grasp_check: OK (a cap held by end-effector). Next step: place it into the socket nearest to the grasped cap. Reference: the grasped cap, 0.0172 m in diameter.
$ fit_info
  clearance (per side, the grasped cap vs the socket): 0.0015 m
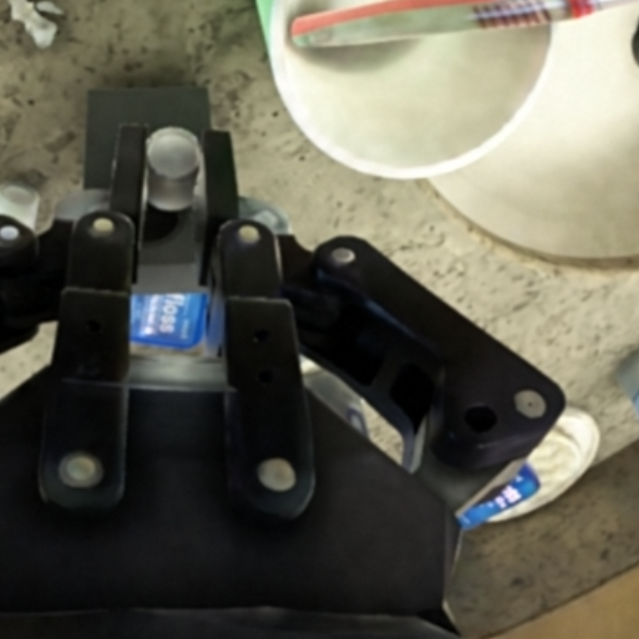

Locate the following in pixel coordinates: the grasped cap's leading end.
[170, 181]

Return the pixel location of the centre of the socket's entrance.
[145, 211]

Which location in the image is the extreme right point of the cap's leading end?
[203, 180]

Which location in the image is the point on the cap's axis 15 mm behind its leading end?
[173, 157]

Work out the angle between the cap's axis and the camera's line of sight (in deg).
24°

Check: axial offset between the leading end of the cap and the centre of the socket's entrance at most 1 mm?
no

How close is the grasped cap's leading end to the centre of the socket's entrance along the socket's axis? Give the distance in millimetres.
18.6 mm

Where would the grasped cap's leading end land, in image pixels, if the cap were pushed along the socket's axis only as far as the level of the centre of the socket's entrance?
[171, 214]

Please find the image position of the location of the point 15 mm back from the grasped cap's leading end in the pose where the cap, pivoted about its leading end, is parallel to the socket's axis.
[170, 150]

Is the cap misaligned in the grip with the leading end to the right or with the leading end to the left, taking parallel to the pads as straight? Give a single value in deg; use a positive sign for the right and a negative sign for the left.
1

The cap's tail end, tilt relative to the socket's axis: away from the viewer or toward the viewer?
toward

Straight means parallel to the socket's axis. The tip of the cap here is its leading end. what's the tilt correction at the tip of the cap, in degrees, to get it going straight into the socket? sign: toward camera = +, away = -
+8°

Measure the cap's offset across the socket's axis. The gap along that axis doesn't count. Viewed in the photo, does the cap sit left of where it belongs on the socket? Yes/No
No

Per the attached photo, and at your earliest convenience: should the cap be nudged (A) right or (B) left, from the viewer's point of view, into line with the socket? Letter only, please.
B

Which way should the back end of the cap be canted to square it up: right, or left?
It should be canted left.

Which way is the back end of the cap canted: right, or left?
It's canted right.

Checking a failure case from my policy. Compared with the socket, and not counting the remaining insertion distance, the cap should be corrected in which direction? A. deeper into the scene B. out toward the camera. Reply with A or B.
A

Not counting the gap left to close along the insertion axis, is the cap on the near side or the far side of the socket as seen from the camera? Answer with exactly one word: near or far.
near

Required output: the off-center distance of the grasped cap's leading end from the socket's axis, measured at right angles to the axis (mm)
7.6 mm
